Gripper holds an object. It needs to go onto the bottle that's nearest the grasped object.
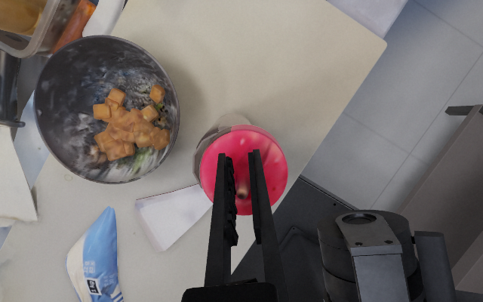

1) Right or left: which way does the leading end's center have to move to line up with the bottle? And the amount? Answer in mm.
Left, 14 mm
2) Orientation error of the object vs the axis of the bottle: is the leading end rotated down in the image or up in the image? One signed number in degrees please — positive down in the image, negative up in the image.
0
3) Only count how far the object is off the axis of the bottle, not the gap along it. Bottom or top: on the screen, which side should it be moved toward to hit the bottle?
bottom
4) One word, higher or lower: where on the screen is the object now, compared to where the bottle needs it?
higher
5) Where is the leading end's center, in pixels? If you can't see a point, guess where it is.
[243, 165]
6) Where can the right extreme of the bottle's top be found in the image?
[260, 165]
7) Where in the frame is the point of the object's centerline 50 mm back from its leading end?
[240, 186]
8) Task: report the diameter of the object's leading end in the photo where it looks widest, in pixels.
83 px
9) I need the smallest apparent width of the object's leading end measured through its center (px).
80 px
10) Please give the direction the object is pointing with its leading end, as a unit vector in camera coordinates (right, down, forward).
[0.04, -0.16, 0.99]
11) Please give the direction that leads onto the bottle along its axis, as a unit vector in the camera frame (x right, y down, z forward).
[0.02, -0.15, 0.99]
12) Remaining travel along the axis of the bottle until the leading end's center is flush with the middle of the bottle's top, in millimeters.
Hard to tell when looking along the axis: roughly 5 to 25 mm. A side view would settle it.
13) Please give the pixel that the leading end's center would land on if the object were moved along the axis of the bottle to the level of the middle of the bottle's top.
[243, 162]
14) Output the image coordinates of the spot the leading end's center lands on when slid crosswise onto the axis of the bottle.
[224, 169]
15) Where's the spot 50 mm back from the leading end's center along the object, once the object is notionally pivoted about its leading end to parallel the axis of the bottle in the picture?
[243, 185]
